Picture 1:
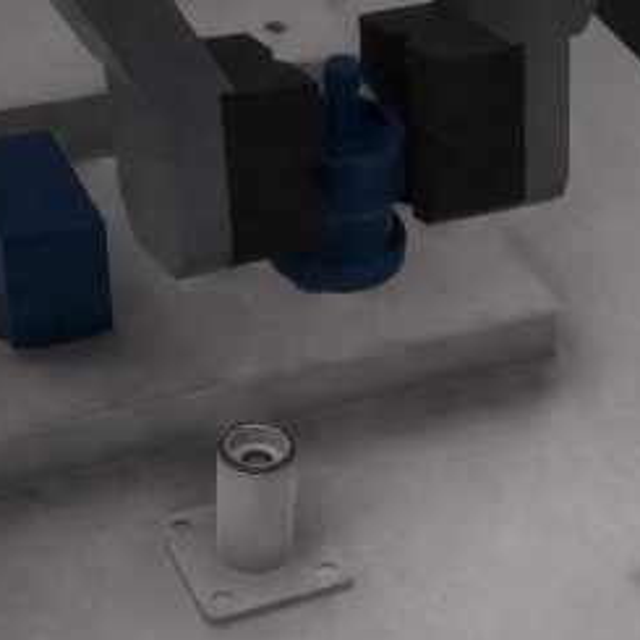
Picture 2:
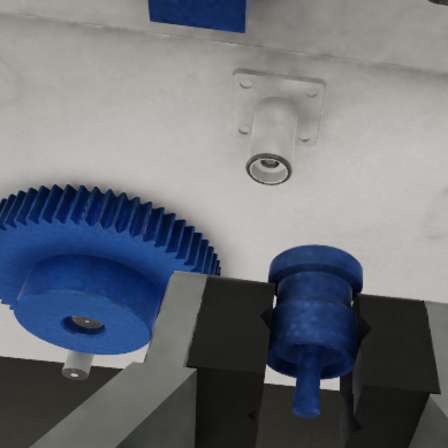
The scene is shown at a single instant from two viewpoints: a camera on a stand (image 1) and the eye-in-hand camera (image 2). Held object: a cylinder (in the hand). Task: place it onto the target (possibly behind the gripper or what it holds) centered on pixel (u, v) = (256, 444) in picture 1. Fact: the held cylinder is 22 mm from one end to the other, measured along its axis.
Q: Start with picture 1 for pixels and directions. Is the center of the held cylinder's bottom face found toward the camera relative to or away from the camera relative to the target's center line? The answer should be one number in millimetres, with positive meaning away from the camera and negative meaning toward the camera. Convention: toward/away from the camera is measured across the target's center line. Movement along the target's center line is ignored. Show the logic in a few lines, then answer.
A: Picture 1: leading end at (335, 254), target at (256, 444)
Picture 2: leading end at (316, 268), target at (268, 171)
Let g be the gap along the axis, d the offset away from picture 1's camera, and s the offset to the right in picture 1
s ≈ 7.5 mm
In picture 1 it looks 19.8 mm out along the axis: 0.76 g + 0.65 d - 0.02 s = 19.8
In picture 2 it looks 13.9 mm out along the axis: 0.76 g - 0.6 d + 0.25 s = 13.9
Solving: g = 20.8 mm, d = 6.3 mm
Answer: 6.3
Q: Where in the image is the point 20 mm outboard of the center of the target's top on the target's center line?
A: (259, 293)
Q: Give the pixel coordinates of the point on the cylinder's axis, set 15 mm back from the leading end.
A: (341, 127)
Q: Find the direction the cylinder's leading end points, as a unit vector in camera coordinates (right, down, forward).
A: [-0.13, 0.73, 0.67]
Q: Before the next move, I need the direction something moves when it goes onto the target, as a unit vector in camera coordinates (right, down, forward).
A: [-0.13, 0.73, 0.67]
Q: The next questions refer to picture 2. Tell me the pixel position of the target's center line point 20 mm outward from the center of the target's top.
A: (255, 266)
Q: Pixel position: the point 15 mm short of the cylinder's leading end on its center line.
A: (310, 361)
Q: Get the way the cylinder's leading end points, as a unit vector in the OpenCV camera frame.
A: [0.05, -0.75, 0.66]
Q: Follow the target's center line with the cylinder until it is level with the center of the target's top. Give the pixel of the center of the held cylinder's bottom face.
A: (322, 168)
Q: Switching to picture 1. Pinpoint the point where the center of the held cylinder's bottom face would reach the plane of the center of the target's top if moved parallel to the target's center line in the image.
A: (327, 409)
